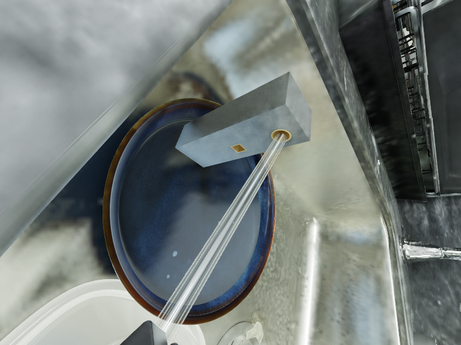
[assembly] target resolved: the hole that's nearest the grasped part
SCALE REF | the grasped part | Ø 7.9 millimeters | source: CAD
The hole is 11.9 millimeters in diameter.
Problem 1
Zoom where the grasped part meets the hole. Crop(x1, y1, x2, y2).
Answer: crop(230, 100, 330, 200)
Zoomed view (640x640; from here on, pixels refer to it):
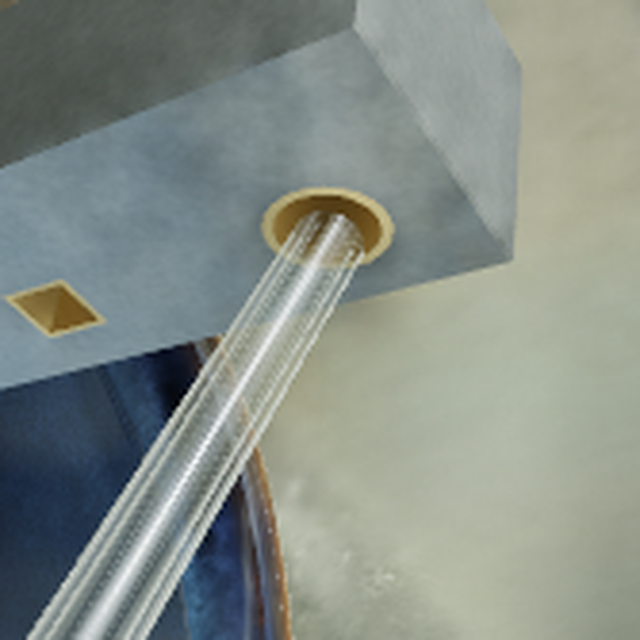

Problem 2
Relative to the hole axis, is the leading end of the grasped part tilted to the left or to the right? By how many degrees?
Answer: right, 13°

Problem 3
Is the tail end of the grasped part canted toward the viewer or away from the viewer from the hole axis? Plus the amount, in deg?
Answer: toward, 20°

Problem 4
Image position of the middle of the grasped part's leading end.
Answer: (328, 242)

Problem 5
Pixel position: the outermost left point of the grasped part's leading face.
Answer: (293, 235)

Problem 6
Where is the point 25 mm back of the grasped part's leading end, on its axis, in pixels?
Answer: (251, 369)

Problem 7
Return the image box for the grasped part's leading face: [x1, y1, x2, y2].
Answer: [293, 210, 364, 273]

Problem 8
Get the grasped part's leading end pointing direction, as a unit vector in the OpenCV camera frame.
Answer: [0.47, -0.61, 0.64]

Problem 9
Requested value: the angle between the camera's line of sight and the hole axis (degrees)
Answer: 51°

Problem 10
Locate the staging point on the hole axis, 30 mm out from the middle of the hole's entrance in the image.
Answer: (296, 463)

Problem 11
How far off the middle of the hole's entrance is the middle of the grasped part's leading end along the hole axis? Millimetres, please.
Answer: 1.9 mm

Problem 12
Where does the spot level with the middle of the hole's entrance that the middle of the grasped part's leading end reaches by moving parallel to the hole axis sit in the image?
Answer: (330, 229)

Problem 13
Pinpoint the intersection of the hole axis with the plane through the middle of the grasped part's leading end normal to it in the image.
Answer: (324, 243)
